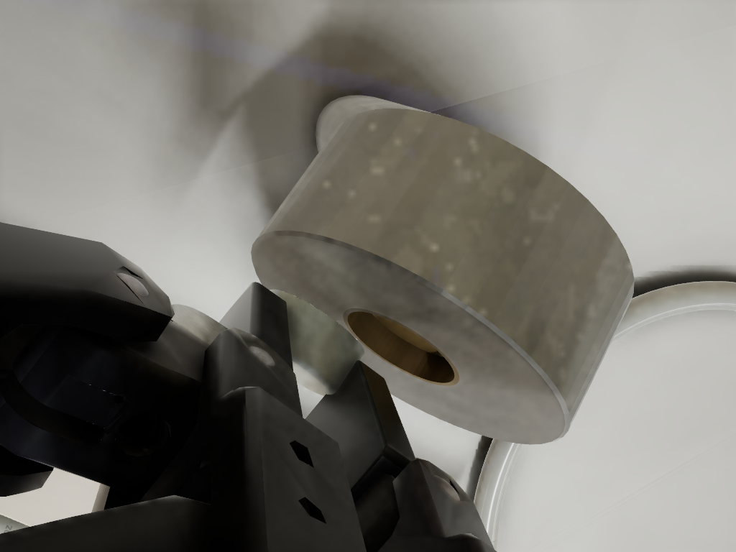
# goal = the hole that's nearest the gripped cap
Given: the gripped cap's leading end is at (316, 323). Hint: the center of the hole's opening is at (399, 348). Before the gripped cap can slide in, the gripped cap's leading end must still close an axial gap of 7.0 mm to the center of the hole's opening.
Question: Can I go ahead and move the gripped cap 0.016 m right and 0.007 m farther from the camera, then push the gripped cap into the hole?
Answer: Not yet. Tilt the gripped cap's back end 3 deg closer to the camera, pivoting on its leading end. Then make that move, and push it straight in.
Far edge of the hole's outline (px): (388, 361)
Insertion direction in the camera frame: [0.51, -0.79, 0.36]
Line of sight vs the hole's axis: 72 deg
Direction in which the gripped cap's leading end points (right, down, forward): [0.53, -0.80, 0.30]
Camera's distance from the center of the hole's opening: 16.0 cm
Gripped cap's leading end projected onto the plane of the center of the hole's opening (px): (335, 293)
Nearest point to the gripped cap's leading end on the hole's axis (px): (382, 377)
